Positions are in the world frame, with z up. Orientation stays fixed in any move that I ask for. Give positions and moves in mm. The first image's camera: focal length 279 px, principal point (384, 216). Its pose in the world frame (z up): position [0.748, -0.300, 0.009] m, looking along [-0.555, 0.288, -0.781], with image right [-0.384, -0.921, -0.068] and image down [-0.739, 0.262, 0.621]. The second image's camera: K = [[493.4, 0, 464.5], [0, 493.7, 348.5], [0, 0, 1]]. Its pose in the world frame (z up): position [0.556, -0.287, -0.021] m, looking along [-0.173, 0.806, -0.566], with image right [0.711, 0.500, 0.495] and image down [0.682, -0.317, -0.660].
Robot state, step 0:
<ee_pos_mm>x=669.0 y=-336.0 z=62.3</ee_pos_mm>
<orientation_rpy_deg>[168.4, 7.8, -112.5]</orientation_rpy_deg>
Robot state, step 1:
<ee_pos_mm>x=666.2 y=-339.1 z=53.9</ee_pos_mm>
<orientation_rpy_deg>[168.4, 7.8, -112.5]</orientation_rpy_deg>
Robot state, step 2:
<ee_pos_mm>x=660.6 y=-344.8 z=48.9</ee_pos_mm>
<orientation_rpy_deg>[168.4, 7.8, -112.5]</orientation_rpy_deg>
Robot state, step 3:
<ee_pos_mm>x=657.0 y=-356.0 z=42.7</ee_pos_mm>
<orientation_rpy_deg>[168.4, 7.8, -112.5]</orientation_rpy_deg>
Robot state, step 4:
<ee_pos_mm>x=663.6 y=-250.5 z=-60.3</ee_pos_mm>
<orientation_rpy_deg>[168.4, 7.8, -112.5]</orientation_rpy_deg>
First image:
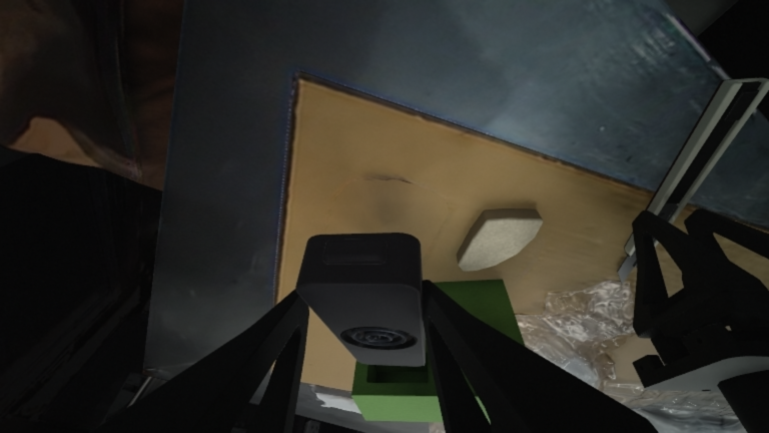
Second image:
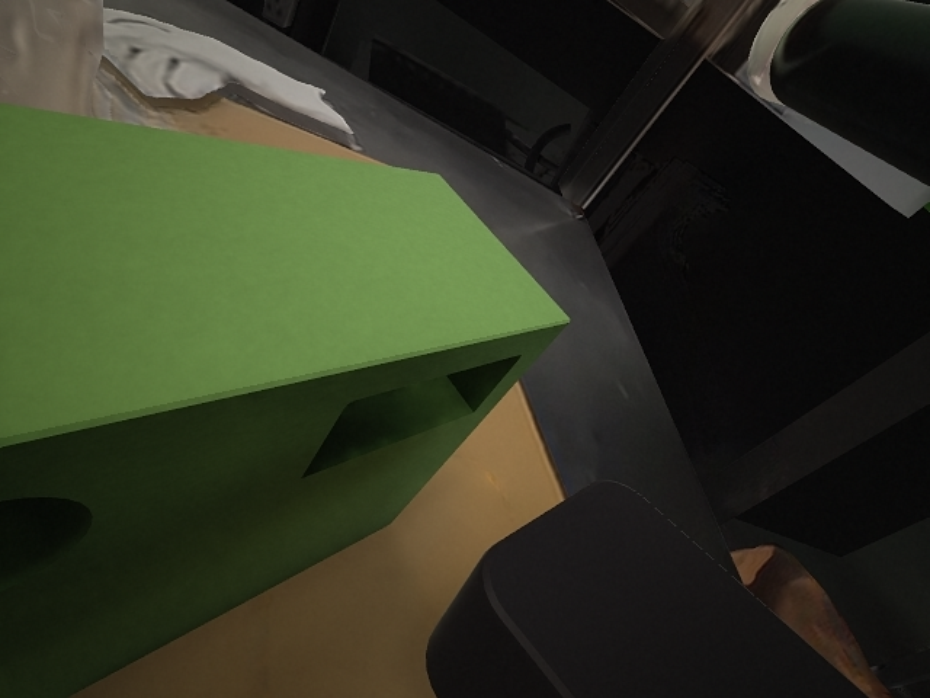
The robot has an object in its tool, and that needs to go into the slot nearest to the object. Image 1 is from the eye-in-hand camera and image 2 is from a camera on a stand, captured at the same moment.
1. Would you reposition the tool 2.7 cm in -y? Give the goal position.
x=663.6 y=-277.5 z=-60.3
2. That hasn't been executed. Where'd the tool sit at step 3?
x=657.0 y=-356.0 z=42.7
